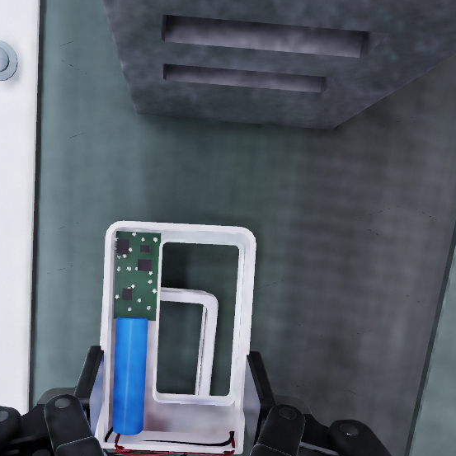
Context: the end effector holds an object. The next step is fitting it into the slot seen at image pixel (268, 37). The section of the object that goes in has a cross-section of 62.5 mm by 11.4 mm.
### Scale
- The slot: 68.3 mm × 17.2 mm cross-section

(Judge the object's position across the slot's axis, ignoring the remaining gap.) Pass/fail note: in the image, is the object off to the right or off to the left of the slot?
Off to the left
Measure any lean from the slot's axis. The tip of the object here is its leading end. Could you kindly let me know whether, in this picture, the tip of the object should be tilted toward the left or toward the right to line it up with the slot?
The tip should be tilted toward the right.
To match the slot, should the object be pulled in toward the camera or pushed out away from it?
Pulled in
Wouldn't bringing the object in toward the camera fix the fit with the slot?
Yes
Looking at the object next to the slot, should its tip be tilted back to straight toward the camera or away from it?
Its tip should be tilted back toward the camera.
